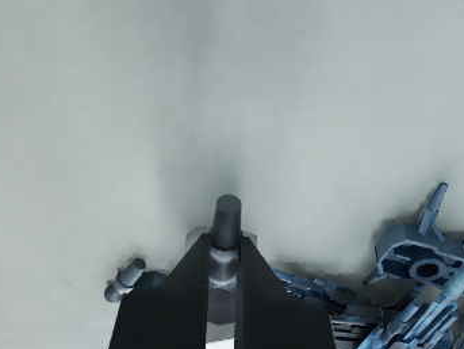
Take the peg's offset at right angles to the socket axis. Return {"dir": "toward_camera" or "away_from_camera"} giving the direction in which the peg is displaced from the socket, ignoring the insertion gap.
{"dir": "away_from_camera"}
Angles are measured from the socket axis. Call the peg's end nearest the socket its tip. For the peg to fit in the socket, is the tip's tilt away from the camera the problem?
No
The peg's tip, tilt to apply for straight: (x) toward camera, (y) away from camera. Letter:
y
